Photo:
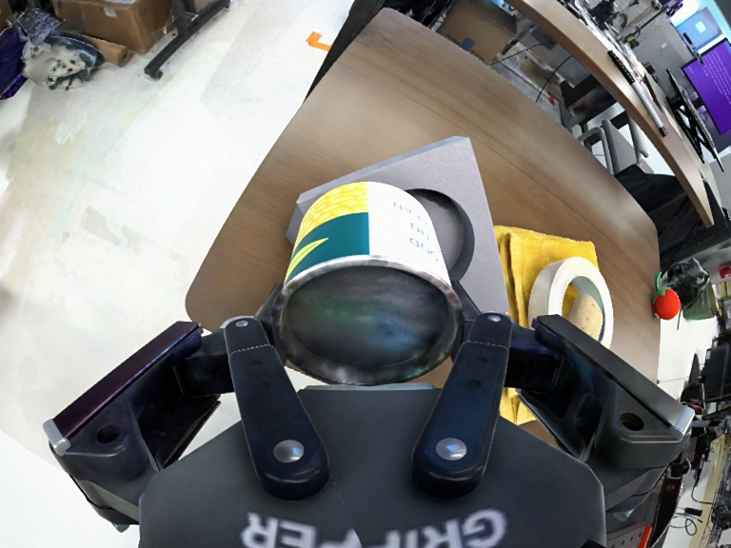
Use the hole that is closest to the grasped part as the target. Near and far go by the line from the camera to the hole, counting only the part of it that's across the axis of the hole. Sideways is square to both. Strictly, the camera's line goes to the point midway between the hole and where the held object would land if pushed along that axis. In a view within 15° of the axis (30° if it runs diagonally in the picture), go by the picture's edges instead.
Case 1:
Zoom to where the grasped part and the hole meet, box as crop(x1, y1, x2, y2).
crop(160, 50, 510, 400)
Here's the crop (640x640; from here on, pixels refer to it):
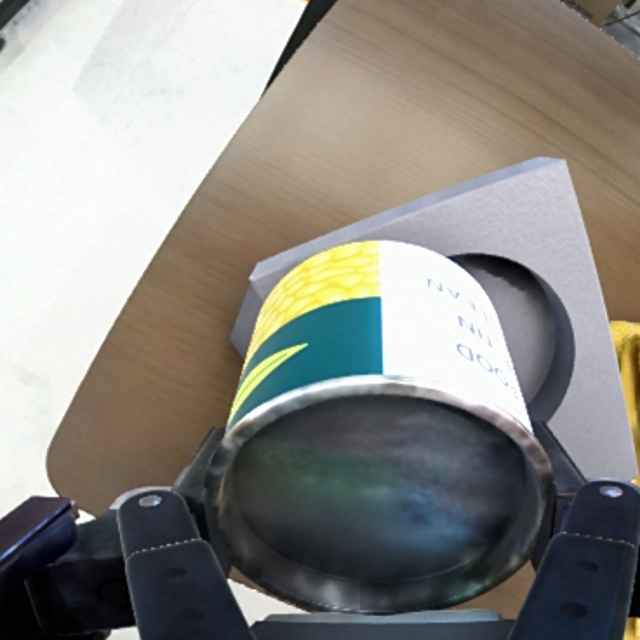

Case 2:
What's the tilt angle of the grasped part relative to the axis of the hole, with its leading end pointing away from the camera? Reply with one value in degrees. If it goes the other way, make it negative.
-12

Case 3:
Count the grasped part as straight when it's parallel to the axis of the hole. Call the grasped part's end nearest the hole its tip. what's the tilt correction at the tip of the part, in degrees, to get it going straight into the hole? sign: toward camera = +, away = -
-12°
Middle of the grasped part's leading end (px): [377, 354]
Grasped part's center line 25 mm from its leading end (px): [378, 418]
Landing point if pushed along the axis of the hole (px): [373, 339]
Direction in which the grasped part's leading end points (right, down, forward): [0.00, -0.63, 0.78]

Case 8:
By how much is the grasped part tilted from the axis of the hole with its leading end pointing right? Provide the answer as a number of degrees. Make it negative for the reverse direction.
10

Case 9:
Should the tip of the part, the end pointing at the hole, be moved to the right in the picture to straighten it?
No
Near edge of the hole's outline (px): [426, 263]
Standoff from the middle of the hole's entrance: 13 mm
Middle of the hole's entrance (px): [470, 364]

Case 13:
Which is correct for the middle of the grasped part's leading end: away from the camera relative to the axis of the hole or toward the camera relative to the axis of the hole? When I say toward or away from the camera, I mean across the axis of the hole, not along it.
Toward

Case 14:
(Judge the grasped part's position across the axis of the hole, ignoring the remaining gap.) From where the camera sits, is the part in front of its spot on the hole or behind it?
in front
